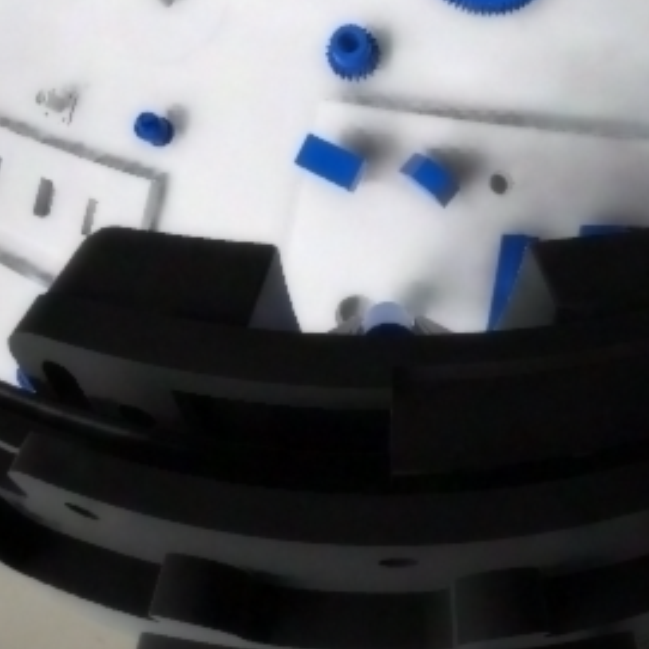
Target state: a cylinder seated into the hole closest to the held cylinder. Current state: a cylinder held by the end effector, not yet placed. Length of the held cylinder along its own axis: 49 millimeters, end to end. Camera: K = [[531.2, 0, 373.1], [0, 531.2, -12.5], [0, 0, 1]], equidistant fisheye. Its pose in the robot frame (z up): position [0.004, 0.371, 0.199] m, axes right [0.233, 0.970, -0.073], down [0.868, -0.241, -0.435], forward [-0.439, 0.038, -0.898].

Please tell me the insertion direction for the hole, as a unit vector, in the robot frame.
[0.00, 0.00, -1.00]
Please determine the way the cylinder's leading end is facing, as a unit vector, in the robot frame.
[0.01, -0.06, -1.00]
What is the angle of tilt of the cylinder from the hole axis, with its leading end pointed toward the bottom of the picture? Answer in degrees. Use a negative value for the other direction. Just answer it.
1
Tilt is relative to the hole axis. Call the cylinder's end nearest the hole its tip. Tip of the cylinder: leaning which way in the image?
Left
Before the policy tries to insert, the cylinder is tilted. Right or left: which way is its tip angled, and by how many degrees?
Left, 3 degrees
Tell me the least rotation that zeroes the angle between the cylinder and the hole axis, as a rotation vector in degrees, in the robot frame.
[4, 0, 0]
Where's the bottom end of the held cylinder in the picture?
(387, 322)
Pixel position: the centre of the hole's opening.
(358, 316)
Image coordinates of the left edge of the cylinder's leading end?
(364, 322)
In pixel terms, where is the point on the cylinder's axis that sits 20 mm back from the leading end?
(387, 332)
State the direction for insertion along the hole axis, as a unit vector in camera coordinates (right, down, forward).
[0.07, 0.43, 0.90]
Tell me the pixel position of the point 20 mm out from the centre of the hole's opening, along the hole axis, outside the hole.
(352, 325)
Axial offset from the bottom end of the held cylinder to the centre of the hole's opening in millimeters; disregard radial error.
Hard to tell when looking along the axis: probably 0 to 16 mm. A look from the side would help.
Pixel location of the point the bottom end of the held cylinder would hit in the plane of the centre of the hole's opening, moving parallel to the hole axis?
(388, 317)
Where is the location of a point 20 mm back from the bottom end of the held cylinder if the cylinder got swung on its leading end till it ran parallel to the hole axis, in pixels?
(384, 333)
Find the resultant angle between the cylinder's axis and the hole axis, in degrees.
4°
